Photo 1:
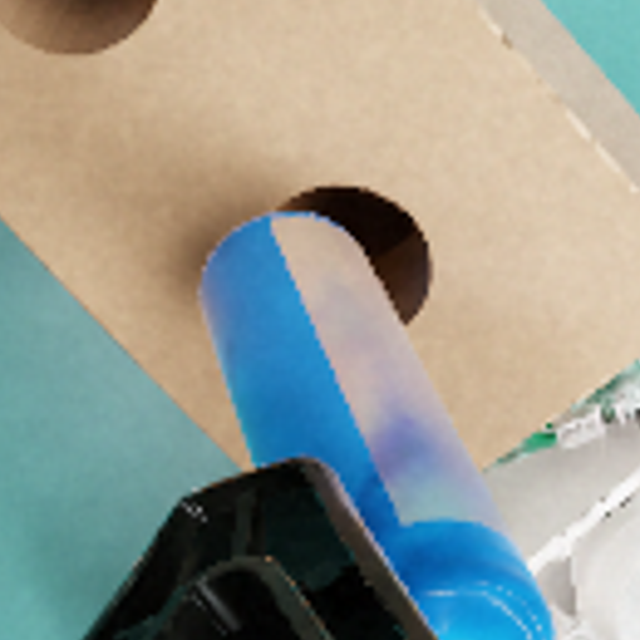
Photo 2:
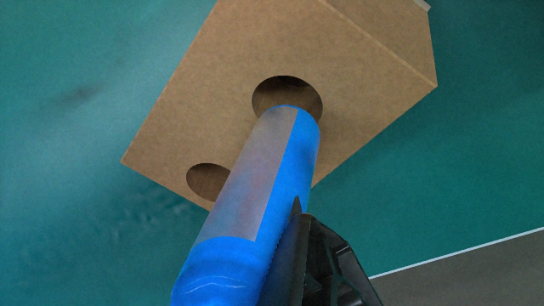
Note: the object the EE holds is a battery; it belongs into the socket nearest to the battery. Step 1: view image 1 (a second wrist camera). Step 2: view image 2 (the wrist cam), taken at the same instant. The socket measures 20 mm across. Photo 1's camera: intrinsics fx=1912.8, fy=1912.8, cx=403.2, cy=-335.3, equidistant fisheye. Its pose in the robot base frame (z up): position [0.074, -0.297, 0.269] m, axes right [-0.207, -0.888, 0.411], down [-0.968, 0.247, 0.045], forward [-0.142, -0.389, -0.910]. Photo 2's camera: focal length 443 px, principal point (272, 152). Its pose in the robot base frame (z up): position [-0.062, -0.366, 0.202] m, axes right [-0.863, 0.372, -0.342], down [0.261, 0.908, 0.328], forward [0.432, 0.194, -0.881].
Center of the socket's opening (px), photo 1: (340, 269)
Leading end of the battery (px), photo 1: (282, 283)
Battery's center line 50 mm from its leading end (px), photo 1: (401, 560)
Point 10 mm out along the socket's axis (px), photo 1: (337, 308)
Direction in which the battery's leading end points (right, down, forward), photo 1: [-0.25, -0.18, 0.95]
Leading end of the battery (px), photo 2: (287, 133)
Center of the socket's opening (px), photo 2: (286, 105)
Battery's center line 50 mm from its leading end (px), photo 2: (246, 252)
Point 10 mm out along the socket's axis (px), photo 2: (280, 128)
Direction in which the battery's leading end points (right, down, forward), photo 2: [0.18, -0.47, 0.86]
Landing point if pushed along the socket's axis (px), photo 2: (290, 122)
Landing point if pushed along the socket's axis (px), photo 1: (284, 264)
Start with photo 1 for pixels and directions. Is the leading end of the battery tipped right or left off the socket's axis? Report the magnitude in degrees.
Left, 15 deg
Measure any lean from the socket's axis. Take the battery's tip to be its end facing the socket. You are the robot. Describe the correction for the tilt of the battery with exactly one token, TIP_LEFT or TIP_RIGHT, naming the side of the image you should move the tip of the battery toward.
TIP_RIGHT
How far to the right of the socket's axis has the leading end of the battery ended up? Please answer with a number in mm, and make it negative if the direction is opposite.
-6.0
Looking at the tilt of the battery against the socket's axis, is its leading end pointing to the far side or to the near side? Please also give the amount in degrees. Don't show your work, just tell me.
Near side, 3 deg
